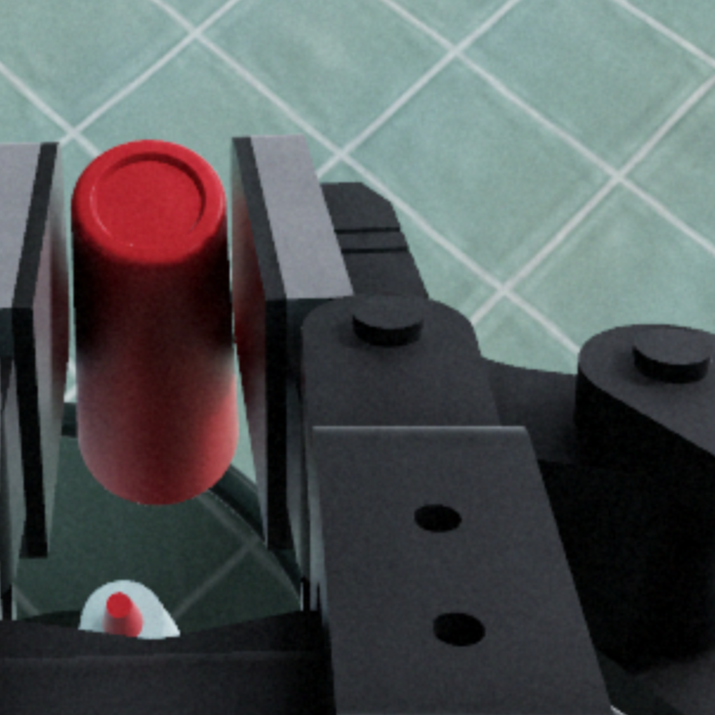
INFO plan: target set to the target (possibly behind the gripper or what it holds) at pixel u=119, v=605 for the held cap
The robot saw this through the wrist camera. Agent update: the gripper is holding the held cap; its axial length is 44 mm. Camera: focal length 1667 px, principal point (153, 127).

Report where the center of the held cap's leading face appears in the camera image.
(158, 431)

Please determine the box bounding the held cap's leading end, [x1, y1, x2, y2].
[77, 360, 237, 506]

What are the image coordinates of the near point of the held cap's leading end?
(170, 505)

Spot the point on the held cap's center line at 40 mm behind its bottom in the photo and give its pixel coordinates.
(149, 225)

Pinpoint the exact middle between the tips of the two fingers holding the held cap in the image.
(149, 263)

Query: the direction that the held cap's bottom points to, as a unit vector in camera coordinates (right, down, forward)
[0.02, 0.60, 0.80]

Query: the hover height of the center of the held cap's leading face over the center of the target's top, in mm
23.9 mm

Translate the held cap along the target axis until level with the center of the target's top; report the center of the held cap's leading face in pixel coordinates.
(166, 508)

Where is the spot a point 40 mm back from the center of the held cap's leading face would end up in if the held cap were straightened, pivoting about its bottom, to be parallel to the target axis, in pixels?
(138, 253)

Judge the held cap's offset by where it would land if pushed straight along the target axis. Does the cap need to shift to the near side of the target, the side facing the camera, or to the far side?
near

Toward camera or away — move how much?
10.5 mm toward the camera.

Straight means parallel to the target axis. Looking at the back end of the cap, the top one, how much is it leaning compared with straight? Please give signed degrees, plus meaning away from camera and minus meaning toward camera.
+4°

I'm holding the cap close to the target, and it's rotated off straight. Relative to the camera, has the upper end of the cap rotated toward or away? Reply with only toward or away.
away
